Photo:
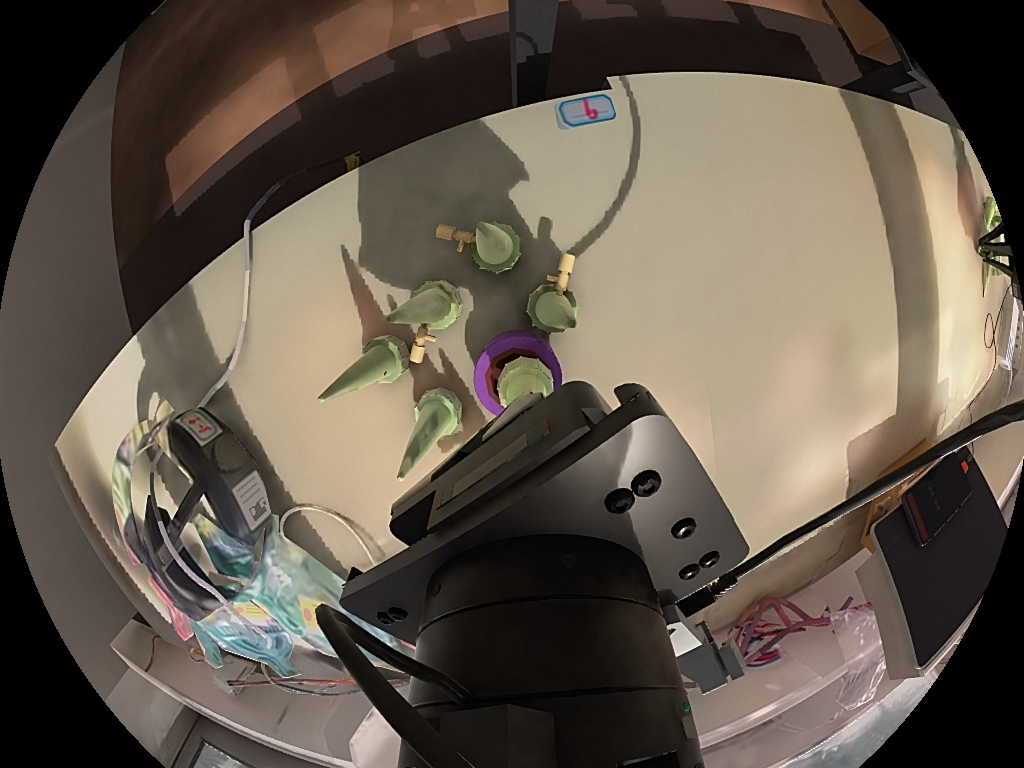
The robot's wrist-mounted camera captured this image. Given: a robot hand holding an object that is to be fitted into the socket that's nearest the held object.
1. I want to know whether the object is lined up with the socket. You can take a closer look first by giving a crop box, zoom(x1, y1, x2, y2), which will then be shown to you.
zoom(470, 320, 580, 430)
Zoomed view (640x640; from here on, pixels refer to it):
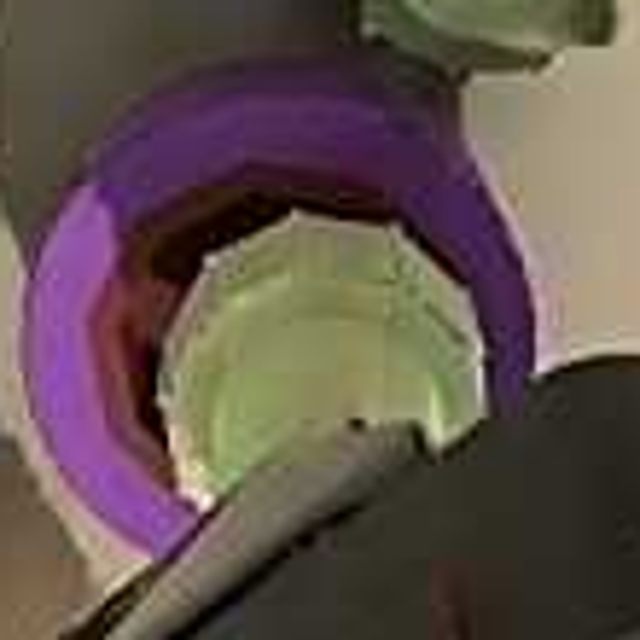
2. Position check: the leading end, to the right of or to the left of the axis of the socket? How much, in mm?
right, 4.5 mm
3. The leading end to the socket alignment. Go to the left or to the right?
left
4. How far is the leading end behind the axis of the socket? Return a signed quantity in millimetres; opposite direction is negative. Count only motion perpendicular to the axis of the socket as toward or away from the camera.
-0.1
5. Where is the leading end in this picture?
(322,360)
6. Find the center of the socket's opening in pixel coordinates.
(278,350)
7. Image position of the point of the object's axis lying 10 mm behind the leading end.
(325,400)
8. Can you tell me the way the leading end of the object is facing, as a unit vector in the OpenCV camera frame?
[0.01, -0.39, 0.92]
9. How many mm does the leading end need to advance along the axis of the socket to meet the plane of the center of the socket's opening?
4.6 mm
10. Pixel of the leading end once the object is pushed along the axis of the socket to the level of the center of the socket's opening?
(322,348)
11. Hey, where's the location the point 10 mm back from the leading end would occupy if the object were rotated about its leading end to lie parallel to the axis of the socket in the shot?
(324,388)
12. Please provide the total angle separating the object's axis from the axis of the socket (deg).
7.2°
